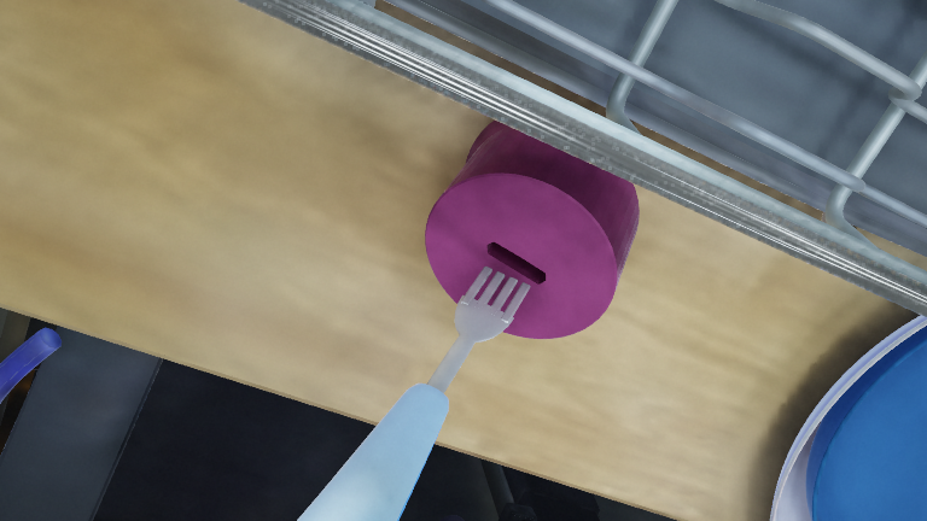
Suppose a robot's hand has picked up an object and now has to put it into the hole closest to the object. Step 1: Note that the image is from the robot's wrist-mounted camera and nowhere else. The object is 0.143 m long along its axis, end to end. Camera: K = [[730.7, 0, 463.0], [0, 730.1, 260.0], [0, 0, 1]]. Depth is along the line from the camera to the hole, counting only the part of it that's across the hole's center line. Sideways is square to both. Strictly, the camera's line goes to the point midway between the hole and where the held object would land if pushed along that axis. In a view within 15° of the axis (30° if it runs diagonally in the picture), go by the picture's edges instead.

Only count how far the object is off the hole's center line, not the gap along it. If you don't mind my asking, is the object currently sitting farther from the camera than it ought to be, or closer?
farther

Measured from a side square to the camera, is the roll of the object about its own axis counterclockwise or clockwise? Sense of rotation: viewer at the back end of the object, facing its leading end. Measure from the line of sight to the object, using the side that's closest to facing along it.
counterclockwise

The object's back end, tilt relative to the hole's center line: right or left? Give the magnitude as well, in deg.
2° left

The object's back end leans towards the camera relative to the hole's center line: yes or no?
no

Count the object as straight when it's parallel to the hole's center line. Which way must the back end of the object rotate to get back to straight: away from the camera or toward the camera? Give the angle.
Toward the camera, 5°

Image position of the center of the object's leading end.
(507, 276)

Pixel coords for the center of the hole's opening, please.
(516, 262)

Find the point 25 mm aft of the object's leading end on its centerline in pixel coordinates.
(477, 324)

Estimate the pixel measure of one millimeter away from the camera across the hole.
2.2

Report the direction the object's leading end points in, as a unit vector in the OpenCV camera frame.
[0.43, -0.60, 0.67]

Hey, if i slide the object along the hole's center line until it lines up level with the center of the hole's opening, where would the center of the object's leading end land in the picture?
(509, 272)

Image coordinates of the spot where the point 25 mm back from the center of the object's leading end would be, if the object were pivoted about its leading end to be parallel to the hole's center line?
(482, 321)
